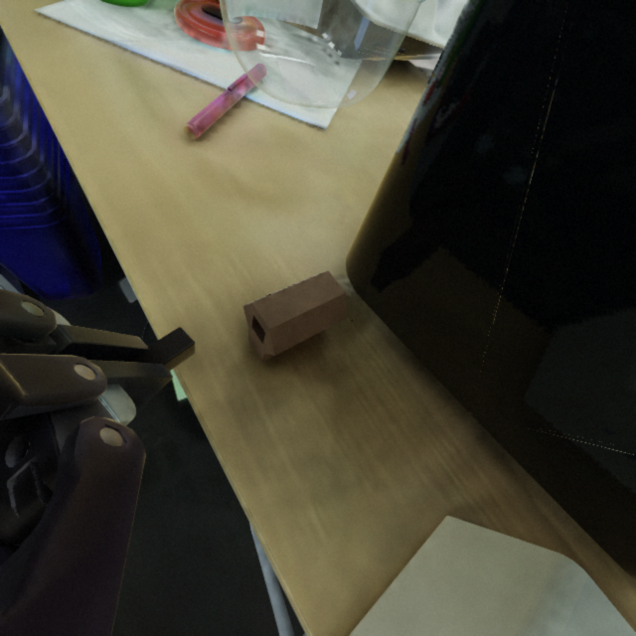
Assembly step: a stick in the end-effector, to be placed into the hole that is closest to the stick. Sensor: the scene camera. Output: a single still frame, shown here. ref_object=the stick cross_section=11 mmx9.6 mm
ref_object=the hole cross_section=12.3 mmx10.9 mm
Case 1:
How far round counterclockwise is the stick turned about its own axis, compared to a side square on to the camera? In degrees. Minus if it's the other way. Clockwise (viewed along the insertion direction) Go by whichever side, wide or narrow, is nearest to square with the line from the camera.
22

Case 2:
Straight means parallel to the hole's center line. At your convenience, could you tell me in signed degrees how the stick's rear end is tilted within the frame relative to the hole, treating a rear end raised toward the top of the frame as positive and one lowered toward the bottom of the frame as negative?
-11°

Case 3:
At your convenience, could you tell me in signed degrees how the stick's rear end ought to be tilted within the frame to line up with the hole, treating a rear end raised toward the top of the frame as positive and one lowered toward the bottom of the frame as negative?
+11°

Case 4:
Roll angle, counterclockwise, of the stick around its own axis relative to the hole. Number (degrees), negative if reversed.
-3

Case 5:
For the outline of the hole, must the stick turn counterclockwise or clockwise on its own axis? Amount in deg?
counterclockwise, 3°

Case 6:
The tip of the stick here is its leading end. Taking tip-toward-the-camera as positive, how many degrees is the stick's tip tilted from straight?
-8 degrees
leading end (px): x=188, y=339
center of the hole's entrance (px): x=258, y=329
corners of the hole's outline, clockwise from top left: x=253, y=314, x=265, y=332, x=263, y=344, x=251, y=327
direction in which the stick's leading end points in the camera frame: [0.63, -0.54, 0.56]
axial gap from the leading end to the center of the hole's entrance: 29.6 mm
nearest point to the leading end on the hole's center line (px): x=196, y=358
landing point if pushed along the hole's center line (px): x=252, y=311
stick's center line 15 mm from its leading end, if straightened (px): x=150, y=356
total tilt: 13°
